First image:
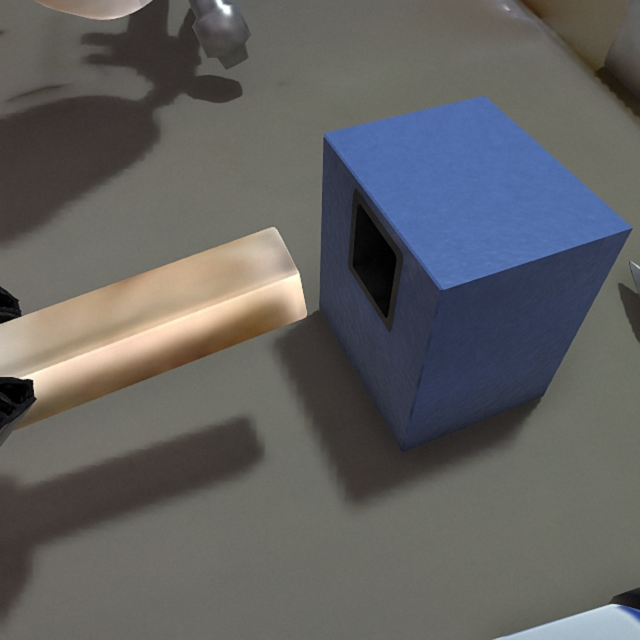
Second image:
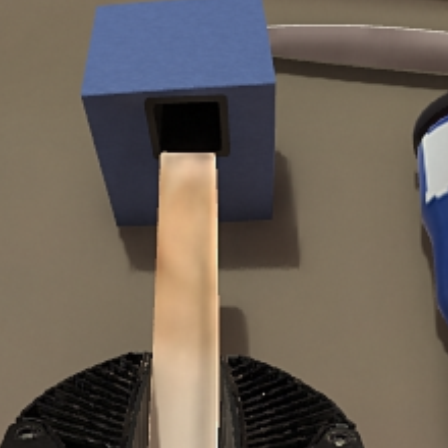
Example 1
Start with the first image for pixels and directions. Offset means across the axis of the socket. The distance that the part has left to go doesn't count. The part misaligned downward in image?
No
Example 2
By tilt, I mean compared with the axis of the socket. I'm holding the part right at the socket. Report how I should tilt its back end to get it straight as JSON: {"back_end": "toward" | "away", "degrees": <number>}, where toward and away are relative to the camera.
{"back_end": "toward", "degrees": 7}
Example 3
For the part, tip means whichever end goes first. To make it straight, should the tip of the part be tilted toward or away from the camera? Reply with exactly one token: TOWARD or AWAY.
AWAY
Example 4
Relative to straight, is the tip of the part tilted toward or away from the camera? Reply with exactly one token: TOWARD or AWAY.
TOWARD
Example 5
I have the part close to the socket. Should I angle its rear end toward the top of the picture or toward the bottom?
Top
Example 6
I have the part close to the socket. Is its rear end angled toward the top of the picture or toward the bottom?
Bottom
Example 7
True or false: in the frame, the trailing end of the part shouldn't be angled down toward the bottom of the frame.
True
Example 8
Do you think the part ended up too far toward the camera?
Yes
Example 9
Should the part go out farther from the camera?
Yes
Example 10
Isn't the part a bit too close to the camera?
Yes
